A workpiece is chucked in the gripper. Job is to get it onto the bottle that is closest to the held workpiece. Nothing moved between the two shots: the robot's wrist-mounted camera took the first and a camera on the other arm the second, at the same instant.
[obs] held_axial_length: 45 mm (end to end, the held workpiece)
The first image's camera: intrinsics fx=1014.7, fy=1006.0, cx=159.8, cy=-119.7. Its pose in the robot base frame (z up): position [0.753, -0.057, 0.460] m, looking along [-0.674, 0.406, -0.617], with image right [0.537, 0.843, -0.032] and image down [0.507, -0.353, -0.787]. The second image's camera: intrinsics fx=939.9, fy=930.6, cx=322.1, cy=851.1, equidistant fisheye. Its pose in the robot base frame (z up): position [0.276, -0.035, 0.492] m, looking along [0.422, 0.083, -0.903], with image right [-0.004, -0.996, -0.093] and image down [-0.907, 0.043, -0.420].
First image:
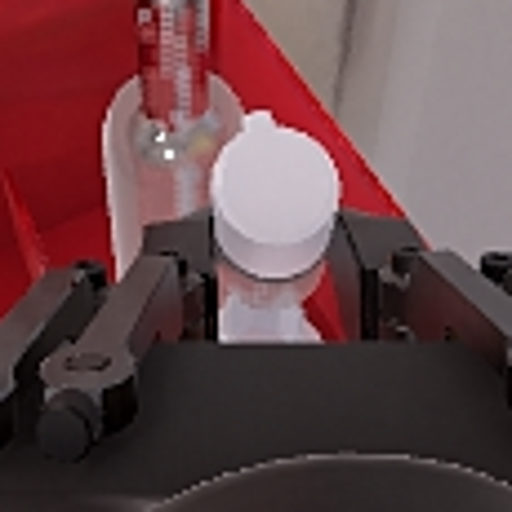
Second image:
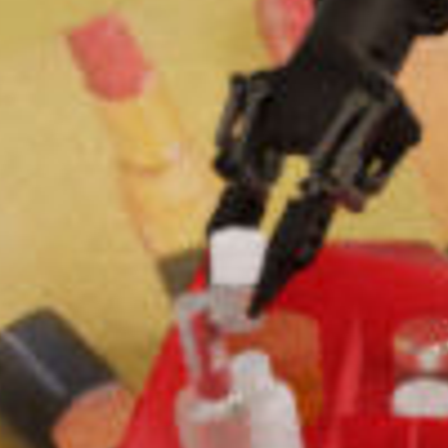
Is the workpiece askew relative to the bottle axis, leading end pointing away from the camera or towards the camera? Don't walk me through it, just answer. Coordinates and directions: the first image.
away

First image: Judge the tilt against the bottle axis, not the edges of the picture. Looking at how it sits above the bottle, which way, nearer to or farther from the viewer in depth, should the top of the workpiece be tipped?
Away from the viewer

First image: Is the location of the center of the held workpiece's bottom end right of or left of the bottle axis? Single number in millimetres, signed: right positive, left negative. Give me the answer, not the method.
0.4

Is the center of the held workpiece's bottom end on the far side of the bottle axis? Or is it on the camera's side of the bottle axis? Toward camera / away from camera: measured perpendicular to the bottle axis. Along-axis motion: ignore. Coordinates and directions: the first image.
far side

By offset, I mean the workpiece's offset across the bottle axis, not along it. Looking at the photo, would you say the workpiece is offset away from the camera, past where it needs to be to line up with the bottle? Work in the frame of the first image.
Yes
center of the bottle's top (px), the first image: (262, 320)
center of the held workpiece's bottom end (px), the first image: (268, 253)
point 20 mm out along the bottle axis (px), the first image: (265, 274)
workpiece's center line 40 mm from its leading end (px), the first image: (274, 191)
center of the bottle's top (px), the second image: (247, 363)
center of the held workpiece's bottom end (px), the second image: (235, 323)
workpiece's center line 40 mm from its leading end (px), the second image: (238, 244)
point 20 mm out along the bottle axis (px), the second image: (241, 329)
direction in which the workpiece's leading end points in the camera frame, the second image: [-0.07, 0.60, 0.80]
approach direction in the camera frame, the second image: [0.09, 0.42, 0.90]
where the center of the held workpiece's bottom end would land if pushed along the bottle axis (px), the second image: (243, 365)
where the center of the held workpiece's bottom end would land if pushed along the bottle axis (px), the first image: (264, 311)
